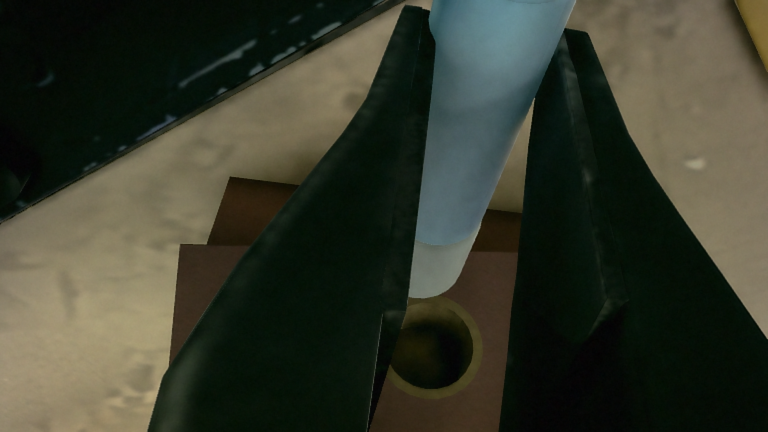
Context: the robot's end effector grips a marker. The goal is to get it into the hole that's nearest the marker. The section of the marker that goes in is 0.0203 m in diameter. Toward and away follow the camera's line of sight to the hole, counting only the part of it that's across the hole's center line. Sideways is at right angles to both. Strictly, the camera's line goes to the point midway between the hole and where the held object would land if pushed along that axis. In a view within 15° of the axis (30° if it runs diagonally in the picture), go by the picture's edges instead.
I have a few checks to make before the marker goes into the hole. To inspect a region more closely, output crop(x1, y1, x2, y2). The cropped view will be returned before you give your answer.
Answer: crop(240, 2, 670, 432)
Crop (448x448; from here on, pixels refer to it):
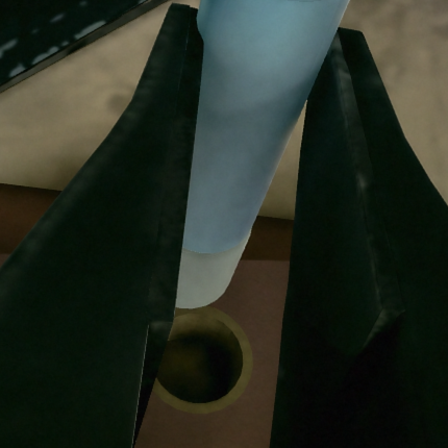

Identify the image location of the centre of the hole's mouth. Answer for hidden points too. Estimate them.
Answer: [197, 357]

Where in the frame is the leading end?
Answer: [184, 270]

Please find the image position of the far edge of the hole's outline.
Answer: [213, 317]

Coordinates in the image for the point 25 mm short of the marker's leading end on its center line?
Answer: [203, 211]

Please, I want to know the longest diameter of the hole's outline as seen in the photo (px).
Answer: 94

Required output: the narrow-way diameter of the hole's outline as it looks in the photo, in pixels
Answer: 88

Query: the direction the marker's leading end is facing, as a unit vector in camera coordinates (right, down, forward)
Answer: [-0.12, 0.51, 0.85]

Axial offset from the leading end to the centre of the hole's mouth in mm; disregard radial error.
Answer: 33.0 mm

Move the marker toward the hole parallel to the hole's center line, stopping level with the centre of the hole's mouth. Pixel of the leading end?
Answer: [165, 320]

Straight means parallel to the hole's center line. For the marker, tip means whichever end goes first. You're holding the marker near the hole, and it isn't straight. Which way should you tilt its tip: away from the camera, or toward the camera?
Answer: away

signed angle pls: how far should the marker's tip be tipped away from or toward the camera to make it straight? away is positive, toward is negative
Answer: +4.5°

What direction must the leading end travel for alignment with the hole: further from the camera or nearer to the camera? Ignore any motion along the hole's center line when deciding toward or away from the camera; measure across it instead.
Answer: nearer

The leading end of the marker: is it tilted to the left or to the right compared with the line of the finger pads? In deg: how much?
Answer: 1.1 degrees right

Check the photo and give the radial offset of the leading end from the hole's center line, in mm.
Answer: 12.2
